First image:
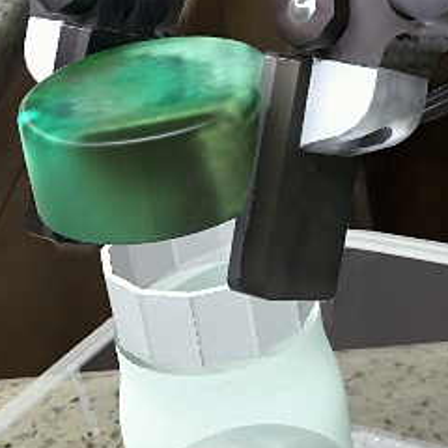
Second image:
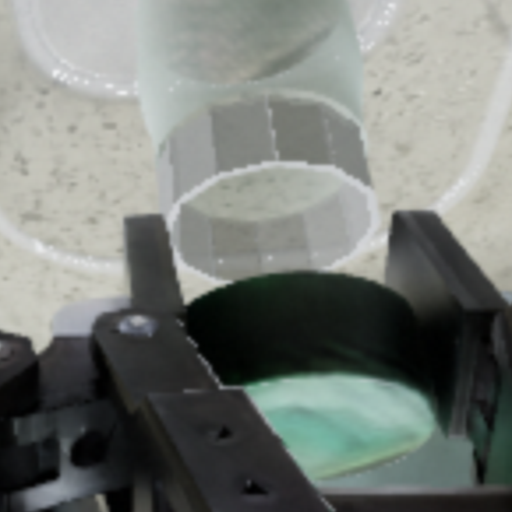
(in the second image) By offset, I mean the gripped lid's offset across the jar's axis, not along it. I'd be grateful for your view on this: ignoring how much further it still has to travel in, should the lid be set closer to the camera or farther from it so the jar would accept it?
closer
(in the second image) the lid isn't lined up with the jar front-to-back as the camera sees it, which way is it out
back, away from the camera
